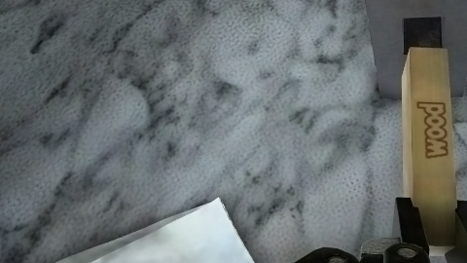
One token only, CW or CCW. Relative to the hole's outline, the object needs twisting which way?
CCW
